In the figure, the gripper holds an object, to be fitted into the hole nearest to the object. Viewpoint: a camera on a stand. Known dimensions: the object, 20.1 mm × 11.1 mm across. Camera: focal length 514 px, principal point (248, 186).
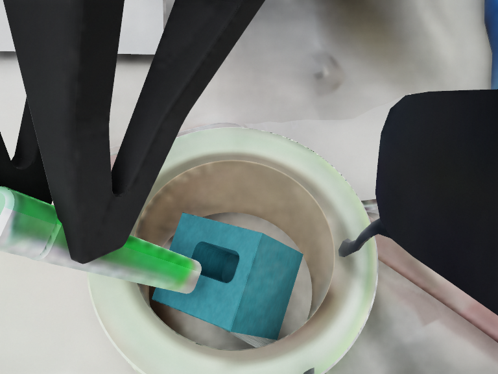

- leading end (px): (173, 269)
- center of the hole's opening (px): (213, 261)
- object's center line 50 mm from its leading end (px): (84, 242)
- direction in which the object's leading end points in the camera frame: [0.29, 0.28, 0.92]
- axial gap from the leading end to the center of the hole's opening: 20.2 mm
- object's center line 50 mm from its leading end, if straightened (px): (49, 231)

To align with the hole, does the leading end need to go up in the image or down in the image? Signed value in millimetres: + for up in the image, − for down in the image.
7.1

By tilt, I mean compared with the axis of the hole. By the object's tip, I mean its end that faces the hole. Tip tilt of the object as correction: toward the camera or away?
As correction, the tip should be tilted 14° toward the camera.

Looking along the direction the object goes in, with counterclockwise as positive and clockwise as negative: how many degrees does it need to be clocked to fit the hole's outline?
3°

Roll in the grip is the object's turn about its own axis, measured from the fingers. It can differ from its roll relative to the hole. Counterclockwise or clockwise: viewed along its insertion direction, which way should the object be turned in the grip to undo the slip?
It should be turned counterclockwise in the grip.

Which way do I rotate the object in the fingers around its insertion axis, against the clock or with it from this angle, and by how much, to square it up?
Against the clock, 2°
